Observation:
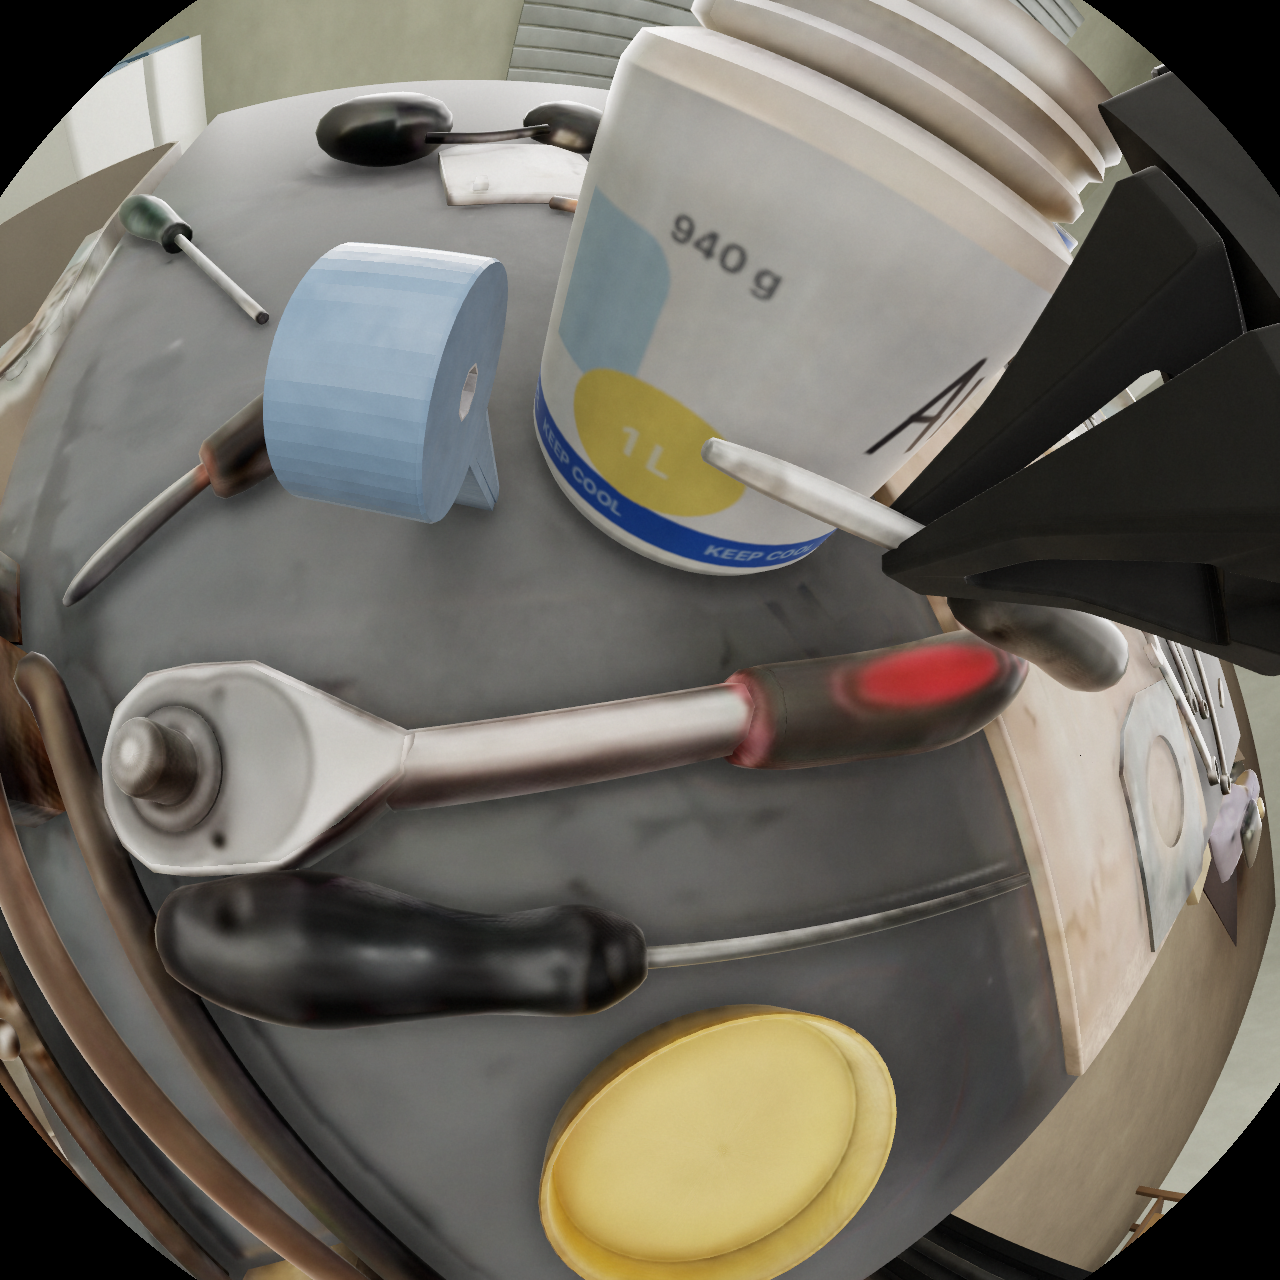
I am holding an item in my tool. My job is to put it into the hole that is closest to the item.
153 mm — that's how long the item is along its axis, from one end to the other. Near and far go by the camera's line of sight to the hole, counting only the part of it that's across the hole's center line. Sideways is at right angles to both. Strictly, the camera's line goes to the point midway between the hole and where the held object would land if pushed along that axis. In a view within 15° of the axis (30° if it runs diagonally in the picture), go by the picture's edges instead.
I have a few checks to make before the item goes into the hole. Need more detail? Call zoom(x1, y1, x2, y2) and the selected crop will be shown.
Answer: zoom(350, 90, 920, 660)
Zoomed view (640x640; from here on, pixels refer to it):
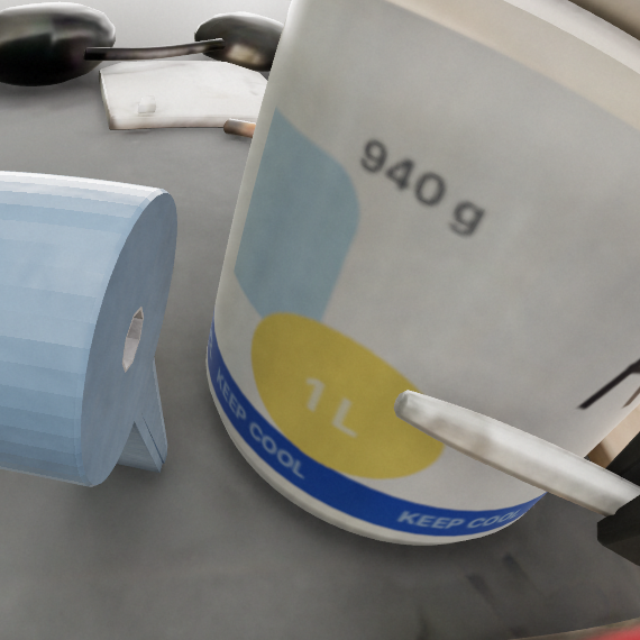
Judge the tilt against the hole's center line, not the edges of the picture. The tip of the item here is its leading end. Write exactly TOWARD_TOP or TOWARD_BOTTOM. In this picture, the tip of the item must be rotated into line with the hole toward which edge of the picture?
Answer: TOWARD_BOTTOM
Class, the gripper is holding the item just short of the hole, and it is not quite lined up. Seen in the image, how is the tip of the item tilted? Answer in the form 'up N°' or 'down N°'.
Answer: up 4.5°
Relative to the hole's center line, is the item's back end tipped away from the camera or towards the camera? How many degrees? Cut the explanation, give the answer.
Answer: 8.0° away
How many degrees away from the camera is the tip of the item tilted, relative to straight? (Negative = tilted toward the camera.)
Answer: -8.0°
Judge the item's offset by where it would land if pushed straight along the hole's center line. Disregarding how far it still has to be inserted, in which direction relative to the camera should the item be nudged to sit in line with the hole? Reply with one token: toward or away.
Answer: away
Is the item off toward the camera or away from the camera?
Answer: toward the camera
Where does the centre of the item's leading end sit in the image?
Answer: [398, 402]
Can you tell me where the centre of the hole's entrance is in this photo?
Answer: [133, 339]
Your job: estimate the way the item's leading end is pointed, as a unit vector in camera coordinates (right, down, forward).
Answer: [-0.91, -0.22, -0.36]
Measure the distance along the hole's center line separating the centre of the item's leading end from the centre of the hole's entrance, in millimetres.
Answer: 34.6
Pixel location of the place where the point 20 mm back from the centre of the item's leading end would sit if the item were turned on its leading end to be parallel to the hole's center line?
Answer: [533, 448]
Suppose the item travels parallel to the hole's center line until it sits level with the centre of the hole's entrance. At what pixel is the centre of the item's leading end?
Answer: [130, 334]
